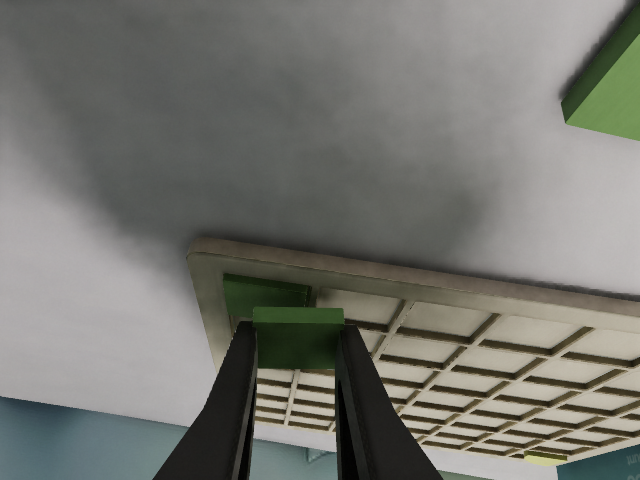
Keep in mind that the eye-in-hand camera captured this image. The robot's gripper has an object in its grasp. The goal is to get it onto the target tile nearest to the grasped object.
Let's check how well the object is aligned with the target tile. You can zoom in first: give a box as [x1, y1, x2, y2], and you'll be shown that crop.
[130, 160, 450, 480]
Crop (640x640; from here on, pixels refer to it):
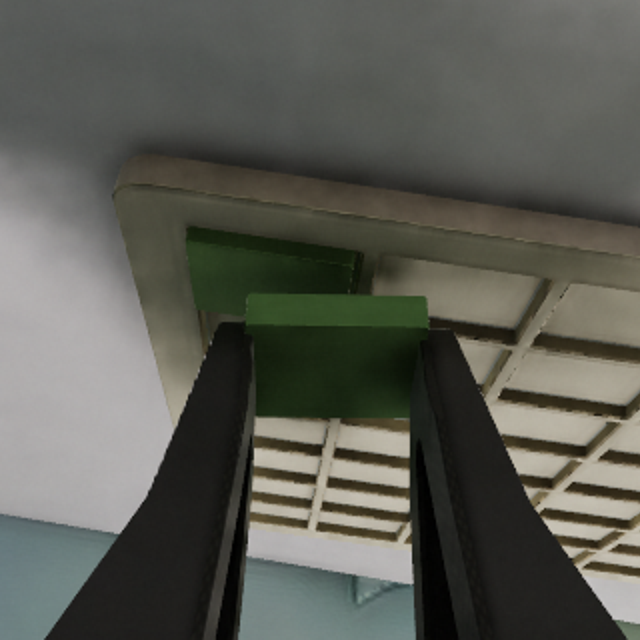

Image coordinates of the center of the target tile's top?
(268, 290)

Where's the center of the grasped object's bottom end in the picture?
(335, 343)

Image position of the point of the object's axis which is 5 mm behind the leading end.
(335, 373)

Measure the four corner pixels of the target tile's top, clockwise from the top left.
(183, 240), (354, 266), (342, 332), (194, 310)

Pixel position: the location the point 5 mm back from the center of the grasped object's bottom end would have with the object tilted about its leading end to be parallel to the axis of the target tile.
(330, 375)

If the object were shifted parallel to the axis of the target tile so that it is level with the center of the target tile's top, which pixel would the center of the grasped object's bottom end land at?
(344, 288)

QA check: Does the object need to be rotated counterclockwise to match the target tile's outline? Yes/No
No

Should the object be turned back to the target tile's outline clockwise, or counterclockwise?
clockwise

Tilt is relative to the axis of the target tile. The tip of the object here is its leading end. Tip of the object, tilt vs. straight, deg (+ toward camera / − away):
-12°

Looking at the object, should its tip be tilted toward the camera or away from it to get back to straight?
toward

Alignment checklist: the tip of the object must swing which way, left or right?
right

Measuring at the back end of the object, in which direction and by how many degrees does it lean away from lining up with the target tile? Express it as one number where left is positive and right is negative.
-6°

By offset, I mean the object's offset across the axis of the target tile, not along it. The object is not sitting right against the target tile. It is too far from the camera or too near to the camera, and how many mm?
Too near to the camera, by 5.3 mm.

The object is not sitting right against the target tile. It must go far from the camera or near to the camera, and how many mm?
Far from the camera, by 5.3 mm.

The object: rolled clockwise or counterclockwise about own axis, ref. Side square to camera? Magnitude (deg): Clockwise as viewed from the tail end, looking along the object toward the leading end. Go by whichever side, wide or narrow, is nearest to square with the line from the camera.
Clockwise, 1°
